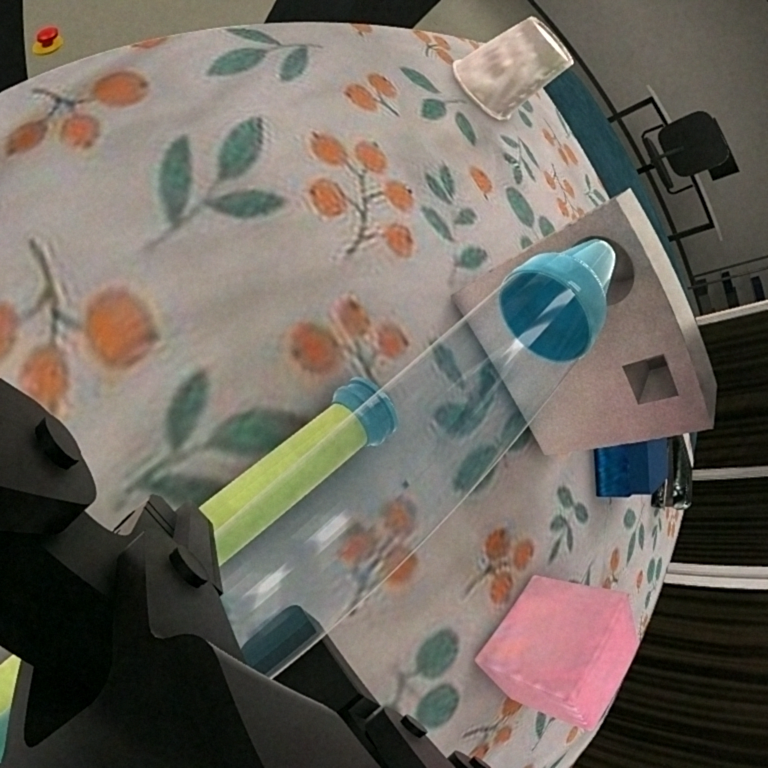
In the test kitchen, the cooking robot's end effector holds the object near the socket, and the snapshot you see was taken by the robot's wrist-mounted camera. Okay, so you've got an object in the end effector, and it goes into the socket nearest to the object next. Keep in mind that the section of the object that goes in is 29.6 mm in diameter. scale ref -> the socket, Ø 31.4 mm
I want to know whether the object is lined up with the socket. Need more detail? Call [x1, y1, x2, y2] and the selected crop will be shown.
[420, 150, 730, 460]
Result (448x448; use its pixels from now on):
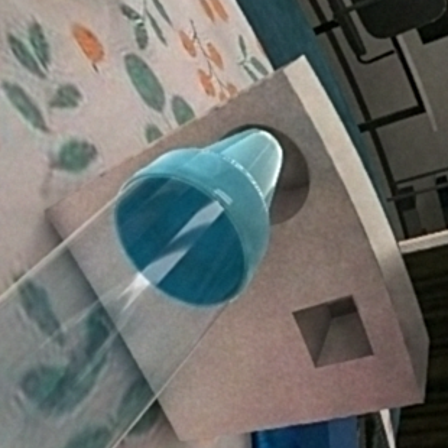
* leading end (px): [260, 151]
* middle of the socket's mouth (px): [259, 175]
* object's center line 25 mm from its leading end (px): [221, 195]
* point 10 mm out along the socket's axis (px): [251, 186]
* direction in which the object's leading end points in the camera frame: [0.71, -0.61, 0.36]
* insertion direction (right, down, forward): [0.67, -0.52, 0.53]
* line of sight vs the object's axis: 33 deg
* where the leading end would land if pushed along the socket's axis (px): [278, 130]
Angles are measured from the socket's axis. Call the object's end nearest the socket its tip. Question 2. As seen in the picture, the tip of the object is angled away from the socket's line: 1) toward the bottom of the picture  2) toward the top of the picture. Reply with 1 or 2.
2
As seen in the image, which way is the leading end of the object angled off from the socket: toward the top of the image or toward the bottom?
top
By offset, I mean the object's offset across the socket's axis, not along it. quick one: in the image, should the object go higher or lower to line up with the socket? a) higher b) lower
b
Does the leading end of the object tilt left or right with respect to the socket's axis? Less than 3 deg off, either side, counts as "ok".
right
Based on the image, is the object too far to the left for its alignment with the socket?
No
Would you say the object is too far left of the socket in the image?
No
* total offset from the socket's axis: 15.7 mm
